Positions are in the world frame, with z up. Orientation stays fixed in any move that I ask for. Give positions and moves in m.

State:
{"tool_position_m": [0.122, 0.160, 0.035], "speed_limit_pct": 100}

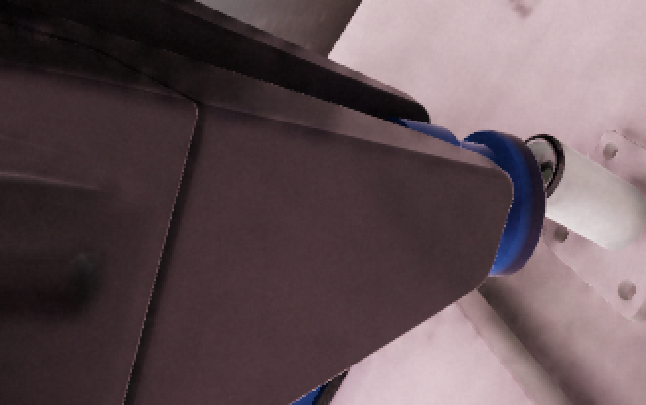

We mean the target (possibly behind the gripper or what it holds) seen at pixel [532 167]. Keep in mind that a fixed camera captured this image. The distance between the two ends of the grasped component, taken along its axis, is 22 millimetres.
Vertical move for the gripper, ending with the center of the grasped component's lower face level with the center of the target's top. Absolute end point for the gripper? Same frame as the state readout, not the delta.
[0.122, 0.160, 0.030]
